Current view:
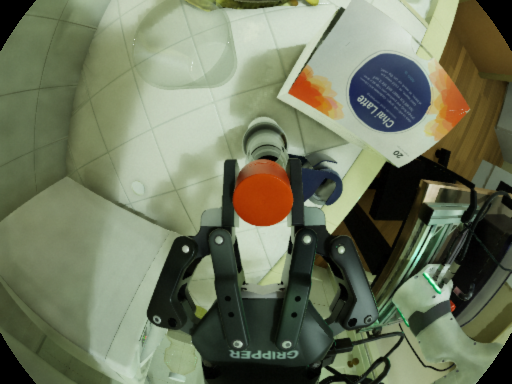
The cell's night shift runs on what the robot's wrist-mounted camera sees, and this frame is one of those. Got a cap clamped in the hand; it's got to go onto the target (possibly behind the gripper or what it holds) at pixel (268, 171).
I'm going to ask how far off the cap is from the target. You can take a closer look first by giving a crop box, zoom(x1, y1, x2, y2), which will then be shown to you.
zoom(220, 130, 320, 230)
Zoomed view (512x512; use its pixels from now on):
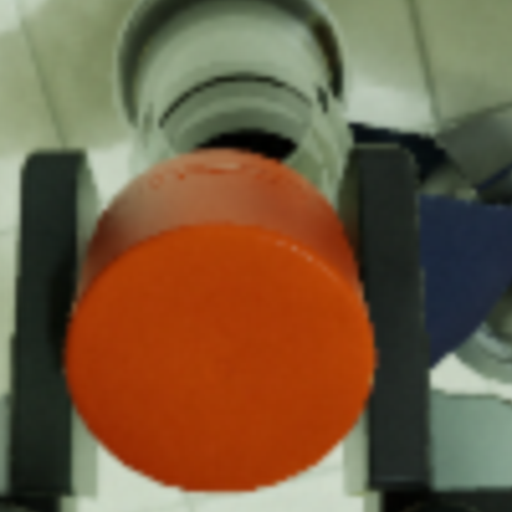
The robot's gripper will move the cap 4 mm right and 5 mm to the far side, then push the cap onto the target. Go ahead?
Not yet. That move goes the wrong way. Shift the cap 4 mm right and 5 mm to the near side. Then slide it straight on.
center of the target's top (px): (248, 211)
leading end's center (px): (219, 276)
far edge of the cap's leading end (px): (228, 391)
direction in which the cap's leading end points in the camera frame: [0.03, -0.46, 0.89]
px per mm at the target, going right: 8.1
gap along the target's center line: 7 mm
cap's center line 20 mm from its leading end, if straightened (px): (222, 354)
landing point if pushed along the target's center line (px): (218, 252)
